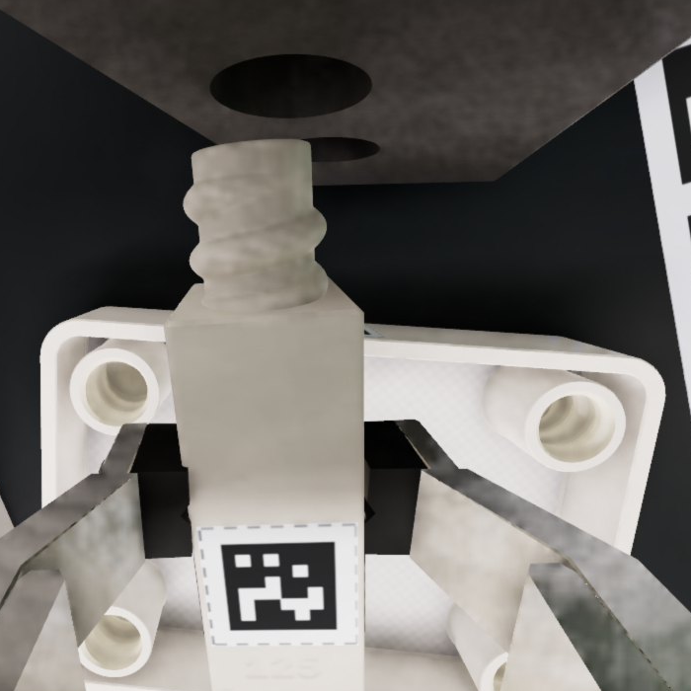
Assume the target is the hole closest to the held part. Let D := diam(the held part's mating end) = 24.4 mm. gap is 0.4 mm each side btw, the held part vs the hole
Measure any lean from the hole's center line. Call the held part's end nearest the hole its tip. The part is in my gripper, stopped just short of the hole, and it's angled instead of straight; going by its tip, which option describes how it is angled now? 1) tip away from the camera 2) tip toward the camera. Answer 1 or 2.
2
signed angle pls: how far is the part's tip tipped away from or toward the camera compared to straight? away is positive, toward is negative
-7°
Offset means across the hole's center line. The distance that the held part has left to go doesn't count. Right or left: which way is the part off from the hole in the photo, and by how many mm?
Left, 5.9 mm
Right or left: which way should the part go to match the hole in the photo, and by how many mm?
Right, 5.9 mm
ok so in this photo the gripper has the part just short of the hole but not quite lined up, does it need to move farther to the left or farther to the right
farther to the right
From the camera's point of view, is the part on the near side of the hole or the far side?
The far side.
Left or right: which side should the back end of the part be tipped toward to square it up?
Left
